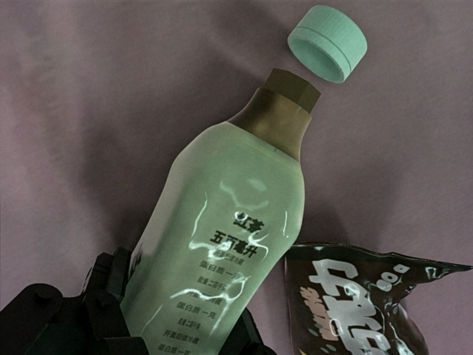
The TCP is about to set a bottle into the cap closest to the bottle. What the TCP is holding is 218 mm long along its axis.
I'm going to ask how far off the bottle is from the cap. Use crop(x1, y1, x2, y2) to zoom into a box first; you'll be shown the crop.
crop(110, 10, 370, 270)
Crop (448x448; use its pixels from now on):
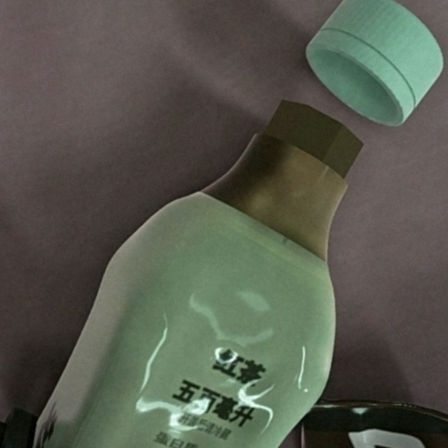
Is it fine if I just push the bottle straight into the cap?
Not yet. Tilt the bottle's tail end 9 degrees to the left, pivoting on its leading end. Shift the bottle 5 mm nearer to the camera. Then guide it straight in.
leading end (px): (321, 126)
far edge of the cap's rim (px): (343, 99)
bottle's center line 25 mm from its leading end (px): (274, 209)
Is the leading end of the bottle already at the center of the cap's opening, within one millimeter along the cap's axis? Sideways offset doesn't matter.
no
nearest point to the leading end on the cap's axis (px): (324, 123)
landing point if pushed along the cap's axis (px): (349, 90)
